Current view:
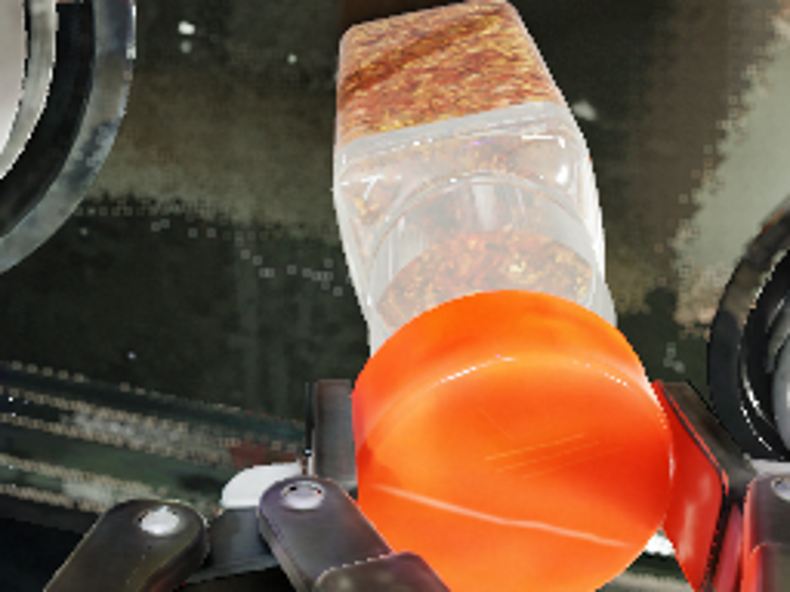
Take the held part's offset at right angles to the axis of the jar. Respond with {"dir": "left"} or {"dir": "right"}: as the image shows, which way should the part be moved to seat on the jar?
{"dir": "right"}

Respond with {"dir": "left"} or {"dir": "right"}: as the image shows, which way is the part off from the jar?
{"dir": "left"}

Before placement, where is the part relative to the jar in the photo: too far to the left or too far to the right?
It's too far to the left.

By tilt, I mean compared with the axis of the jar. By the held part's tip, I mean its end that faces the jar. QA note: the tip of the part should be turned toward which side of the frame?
Right

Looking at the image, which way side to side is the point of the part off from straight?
Left

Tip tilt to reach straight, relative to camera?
5° toward the camera.
